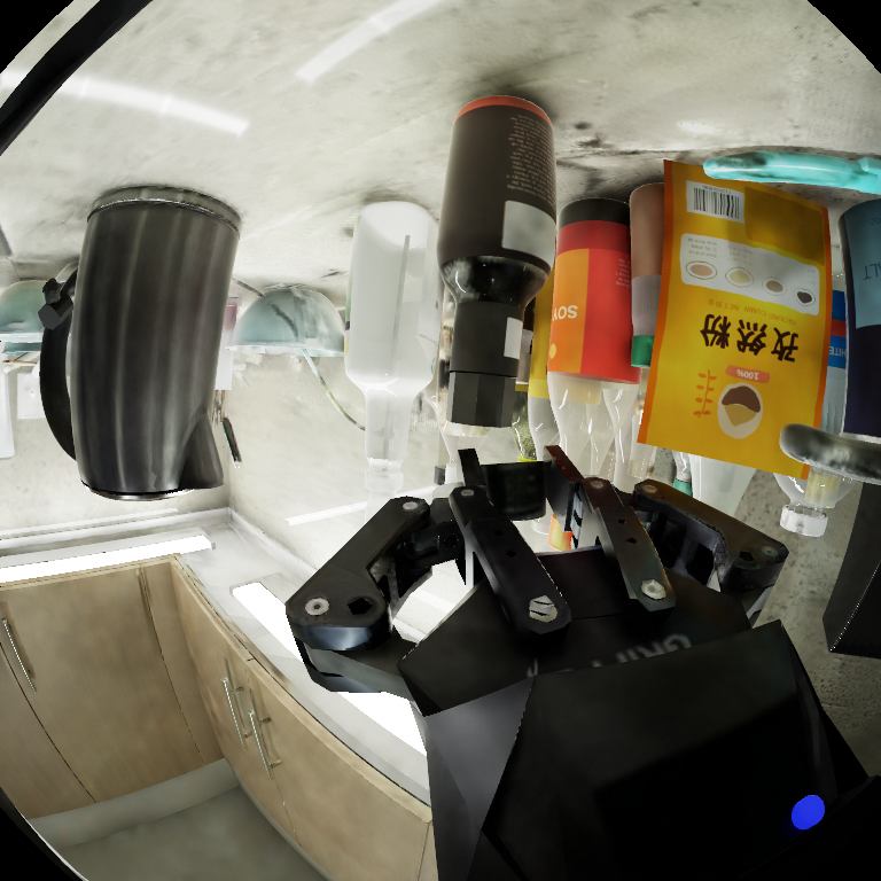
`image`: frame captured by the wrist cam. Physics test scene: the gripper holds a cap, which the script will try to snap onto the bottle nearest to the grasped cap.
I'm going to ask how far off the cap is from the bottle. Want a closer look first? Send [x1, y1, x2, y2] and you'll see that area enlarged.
[360, 330, 590, 560]
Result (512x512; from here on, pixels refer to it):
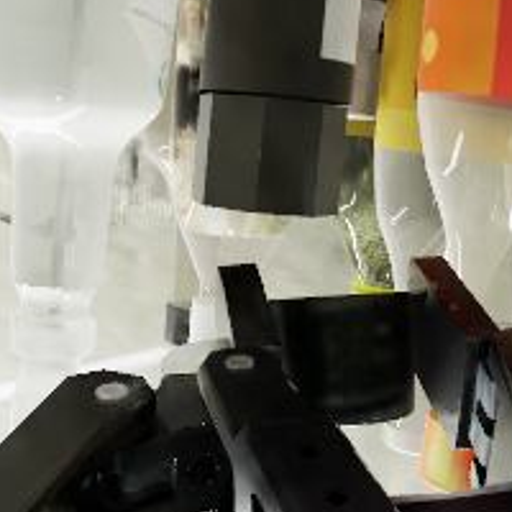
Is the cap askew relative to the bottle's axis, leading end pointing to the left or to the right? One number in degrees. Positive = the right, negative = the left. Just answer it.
-9.6
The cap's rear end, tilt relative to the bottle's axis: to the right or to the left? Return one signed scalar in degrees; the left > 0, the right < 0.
-9.6
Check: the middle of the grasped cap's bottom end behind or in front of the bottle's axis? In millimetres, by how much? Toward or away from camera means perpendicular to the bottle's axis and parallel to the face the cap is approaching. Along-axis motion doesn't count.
Can't tell exactly from this view: somewhere between 6.0 mm in front and 16.0 mm behind. A closer look or another angle would help.
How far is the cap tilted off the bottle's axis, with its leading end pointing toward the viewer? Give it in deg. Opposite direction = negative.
-11.2
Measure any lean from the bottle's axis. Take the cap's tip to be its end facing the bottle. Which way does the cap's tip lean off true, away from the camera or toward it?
Away
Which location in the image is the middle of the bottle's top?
(263,207)
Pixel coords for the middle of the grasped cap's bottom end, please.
(328,296)
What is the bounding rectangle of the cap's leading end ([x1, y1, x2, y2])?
[244, 290, 410, 301]
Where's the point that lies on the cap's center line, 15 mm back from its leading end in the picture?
(332,371)
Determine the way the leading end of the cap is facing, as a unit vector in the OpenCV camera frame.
[-0.06, -1.00, 0.08]
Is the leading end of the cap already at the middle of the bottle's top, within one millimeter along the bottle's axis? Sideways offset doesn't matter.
No
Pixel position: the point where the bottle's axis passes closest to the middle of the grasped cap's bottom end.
(255,291)
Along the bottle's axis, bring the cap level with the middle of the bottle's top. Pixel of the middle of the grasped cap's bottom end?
(337,213)
